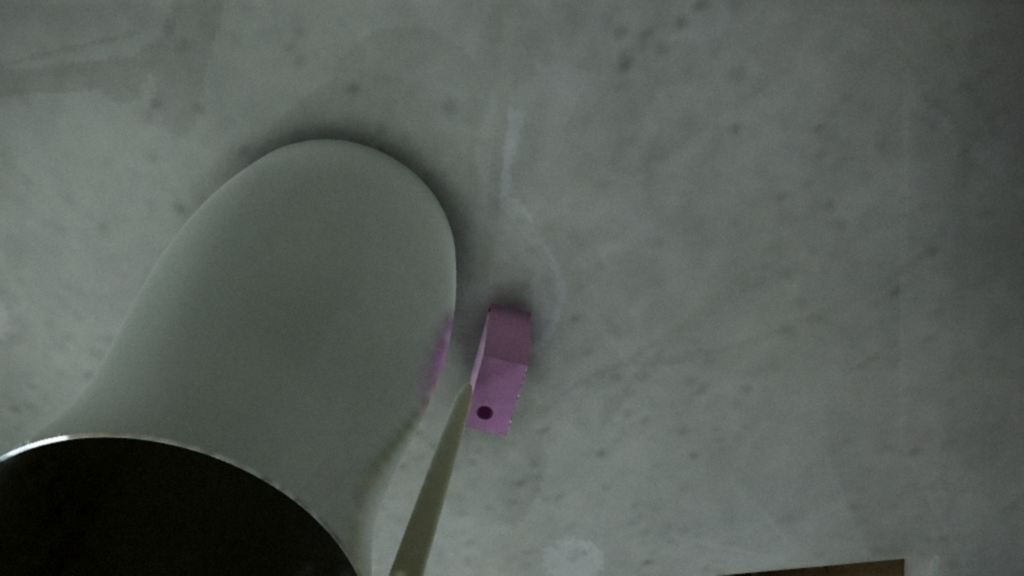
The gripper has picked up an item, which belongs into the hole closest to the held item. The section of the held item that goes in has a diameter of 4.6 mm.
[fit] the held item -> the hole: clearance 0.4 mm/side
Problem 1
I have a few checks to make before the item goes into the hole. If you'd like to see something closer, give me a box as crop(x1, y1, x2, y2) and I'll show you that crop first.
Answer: crop(380, 300, 530, 450)
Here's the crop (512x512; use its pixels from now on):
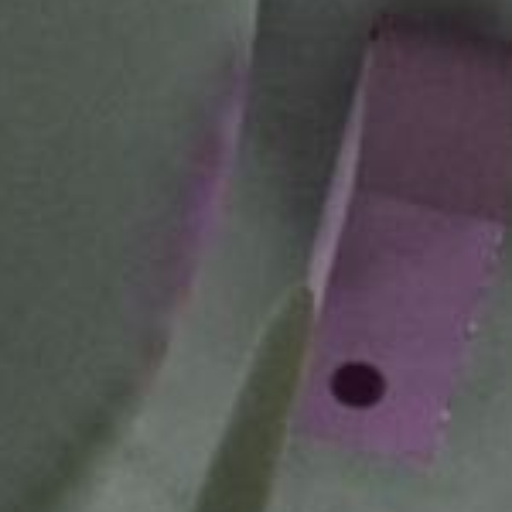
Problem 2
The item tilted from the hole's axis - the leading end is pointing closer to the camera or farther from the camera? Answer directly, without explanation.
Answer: farther
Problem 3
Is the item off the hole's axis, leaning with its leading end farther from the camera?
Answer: yes
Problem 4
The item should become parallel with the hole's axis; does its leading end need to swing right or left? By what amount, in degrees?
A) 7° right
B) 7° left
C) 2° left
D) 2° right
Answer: C
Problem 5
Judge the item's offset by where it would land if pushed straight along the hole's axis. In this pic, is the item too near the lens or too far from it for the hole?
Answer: Too near
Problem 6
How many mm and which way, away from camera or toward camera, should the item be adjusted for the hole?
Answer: 10.6 mm away from the camera.
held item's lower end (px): (300, 294)
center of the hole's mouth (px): (357, 385)
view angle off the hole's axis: 36°
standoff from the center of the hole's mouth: 1.9 mm
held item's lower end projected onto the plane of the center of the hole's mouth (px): (302, 283)
